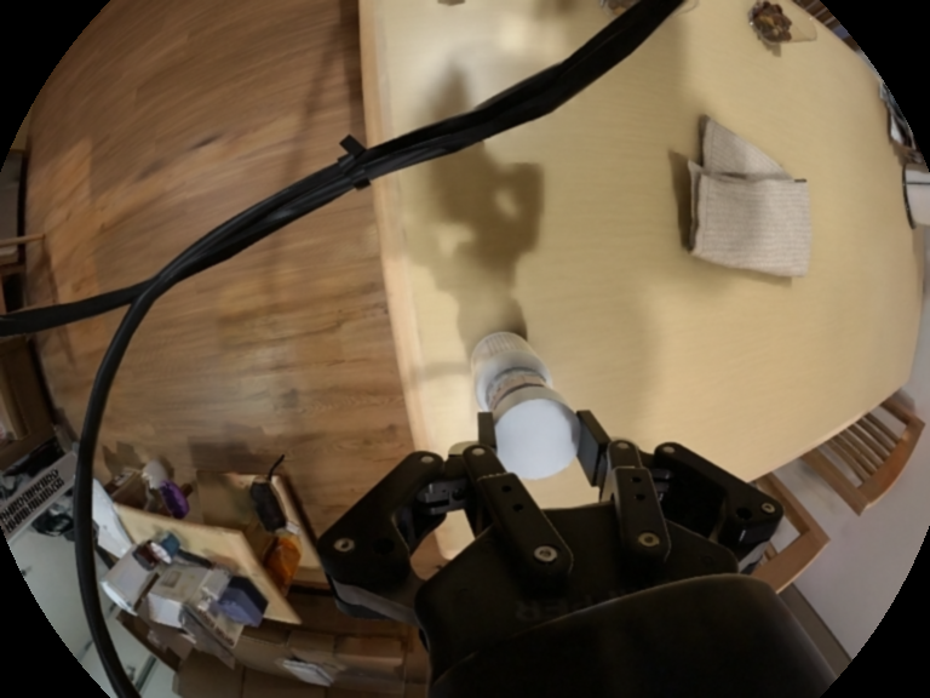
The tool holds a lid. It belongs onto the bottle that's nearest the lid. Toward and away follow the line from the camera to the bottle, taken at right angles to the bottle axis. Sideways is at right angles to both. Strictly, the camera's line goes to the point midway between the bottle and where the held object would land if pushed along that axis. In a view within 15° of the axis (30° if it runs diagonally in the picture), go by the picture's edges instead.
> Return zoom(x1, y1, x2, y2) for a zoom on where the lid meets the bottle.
zoom(470, 330, 610, 470)
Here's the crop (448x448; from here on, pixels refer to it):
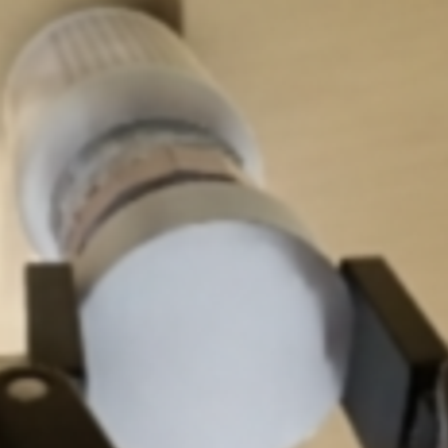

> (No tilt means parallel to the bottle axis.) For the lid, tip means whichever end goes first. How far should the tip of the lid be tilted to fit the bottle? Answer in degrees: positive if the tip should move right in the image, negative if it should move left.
-3°

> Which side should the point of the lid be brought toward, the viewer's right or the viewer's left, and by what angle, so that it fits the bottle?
The viewer's left, 3°

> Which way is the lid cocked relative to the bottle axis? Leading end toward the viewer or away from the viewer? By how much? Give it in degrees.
Away, 5 degrees

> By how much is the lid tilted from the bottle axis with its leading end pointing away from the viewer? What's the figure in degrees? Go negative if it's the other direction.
5

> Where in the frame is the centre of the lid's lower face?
(200, 309)

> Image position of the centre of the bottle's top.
(182, 271)

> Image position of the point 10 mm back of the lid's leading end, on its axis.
(209, 336)

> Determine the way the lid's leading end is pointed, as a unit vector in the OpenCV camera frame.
[0.05, -0.22, 0.98]

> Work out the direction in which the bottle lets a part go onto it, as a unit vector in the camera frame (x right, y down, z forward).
[-0.04, -0.27, 0.96]

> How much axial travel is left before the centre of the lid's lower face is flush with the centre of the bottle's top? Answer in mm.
14 mm

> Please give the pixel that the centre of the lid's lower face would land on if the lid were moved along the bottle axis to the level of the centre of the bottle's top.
(183, 271)

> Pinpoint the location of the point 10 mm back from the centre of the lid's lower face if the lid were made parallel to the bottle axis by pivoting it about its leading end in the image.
(214, 339)
